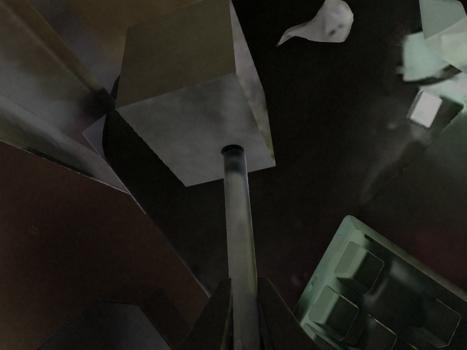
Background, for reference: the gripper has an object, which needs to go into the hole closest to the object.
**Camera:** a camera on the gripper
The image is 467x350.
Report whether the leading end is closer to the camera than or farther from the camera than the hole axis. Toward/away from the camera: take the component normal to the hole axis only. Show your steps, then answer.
Leading end at (233, 152), hole at (232, 151)
Gap along the axis ≈ 3.1 mm
Pushed straight in, it lands at (233, 146)
Its miss has a component of 5.3 px closer to the camera
Scale that way ≈ 1.44 px/mm
Offset = 5.3 / 1.44 = 3.7 mm
Answer: Closer

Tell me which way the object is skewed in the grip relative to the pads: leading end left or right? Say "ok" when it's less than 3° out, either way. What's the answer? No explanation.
ok

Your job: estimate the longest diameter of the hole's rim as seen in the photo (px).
23

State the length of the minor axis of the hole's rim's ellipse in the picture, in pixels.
14

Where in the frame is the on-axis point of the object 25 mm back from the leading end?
(237, 206)

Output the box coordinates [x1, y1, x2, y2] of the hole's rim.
[220, 144, 243, 158]

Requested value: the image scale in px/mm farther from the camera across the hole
1.4

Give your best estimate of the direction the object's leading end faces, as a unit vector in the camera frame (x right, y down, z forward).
[-0.06, -0.84, 0.54]

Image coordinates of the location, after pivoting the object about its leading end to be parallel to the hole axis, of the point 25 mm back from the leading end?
(238, 206)

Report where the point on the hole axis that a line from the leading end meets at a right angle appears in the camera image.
(232, 157)
